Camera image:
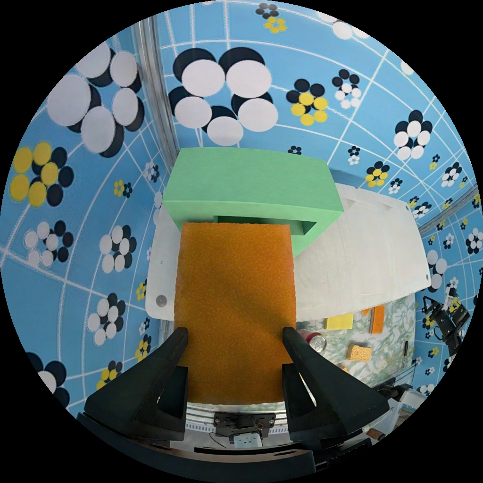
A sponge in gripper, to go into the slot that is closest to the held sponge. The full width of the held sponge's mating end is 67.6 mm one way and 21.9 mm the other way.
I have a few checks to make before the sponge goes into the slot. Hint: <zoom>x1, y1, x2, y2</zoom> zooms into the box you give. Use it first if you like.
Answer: <zoom>110, 160, 390, 440</zoom>
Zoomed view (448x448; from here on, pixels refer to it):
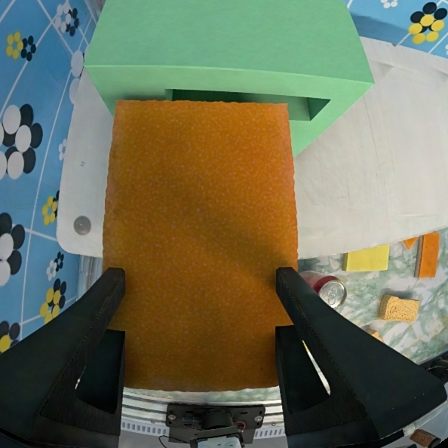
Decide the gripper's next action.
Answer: Swing the sponge's tail end 4 degrees toward the viewer, pivoting on its leading end. Move the sponge 19.3 mm to the right and 1.5 mm away from the viewer. Then push it straight in.
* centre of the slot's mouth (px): x=247, y=106
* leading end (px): x=201, y=110
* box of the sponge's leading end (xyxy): [116, 99, 287, 121]
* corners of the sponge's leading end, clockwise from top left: x=116, y=99, x=287, y=102, x=273, y=121, x=129, y=118
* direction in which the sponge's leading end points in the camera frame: [0.00, -0.95, 0.32]
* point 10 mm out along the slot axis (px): x=248, y=128
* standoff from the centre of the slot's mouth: 2.6 mm
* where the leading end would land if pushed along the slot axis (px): x=201, y=105
